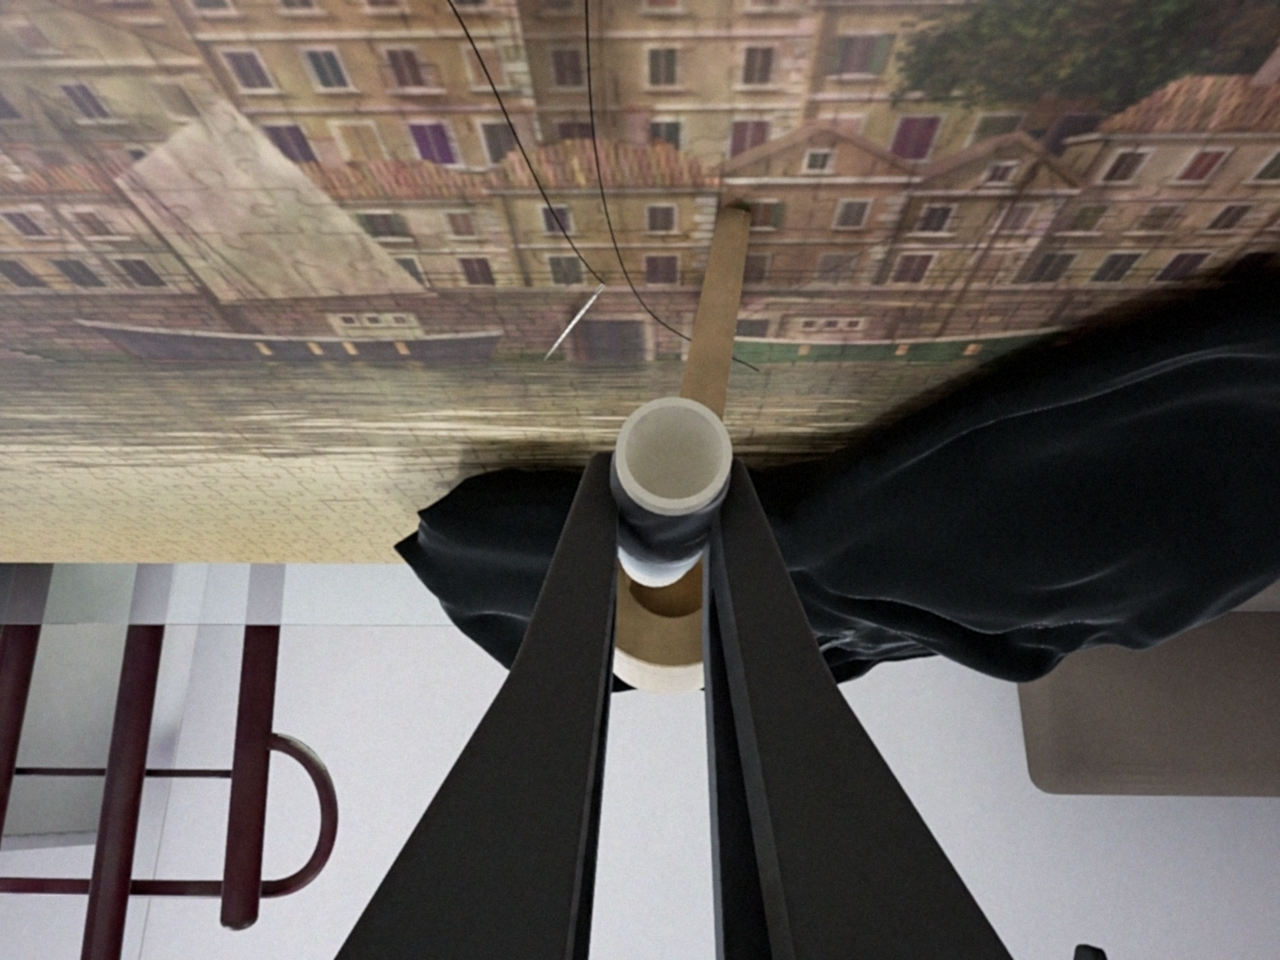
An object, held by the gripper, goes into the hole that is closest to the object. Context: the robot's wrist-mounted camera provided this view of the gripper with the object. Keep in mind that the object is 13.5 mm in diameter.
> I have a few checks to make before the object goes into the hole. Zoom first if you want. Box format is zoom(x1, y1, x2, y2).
zoom(540, 370, 800, 630)
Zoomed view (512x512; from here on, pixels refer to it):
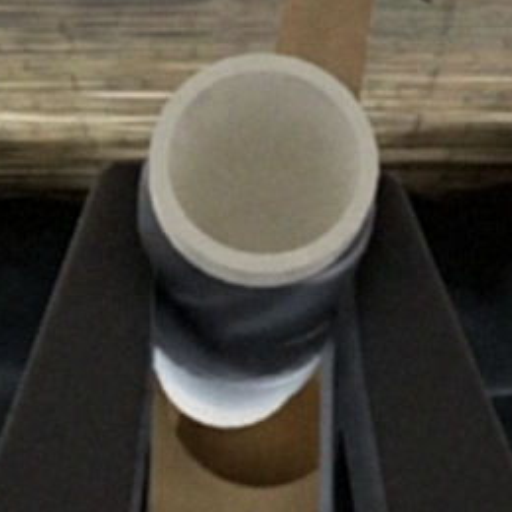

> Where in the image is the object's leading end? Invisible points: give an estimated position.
[228, 353]

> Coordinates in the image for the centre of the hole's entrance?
[260, 395]

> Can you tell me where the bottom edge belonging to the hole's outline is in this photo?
[261, 488]

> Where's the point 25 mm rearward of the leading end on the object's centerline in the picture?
[241, 282]

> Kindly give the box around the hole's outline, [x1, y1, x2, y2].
[167, 305, 354, 487]

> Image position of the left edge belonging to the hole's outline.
[166, 395]

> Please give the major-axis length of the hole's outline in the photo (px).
188

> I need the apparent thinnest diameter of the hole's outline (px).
181

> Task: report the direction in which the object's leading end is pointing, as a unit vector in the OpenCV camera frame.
[-0.02, 0.26, 0.97]

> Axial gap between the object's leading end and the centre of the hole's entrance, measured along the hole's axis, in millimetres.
Hard to tell from nearly end-on: about 6 to 22 mm. A look from the side would help.

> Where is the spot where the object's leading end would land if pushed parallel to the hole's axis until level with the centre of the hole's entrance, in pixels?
[228, 382]

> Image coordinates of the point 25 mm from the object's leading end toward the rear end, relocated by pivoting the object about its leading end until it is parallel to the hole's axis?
[229, 252]

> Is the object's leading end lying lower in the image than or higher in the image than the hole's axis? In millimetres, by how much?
1.1 mm higher

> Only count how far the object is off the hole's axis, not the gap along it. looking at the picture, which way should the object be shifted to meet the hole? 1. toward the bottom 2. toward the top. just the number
1

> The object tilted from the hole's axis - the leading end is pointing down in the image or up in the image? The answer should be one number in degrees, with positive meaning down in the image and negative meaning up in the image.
-5

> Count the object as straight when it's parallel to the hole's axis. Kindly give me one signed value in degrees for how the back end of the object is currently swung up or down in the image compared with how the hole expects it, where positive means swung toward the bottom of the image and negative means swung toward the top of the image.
+5°

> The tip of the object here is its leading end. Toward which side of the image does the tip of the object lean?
Left

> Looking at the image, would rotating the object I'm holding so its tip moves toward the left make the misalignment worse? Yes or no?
Yes

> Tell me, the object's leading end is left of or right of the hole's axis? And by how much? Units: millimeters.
2.7 mm left
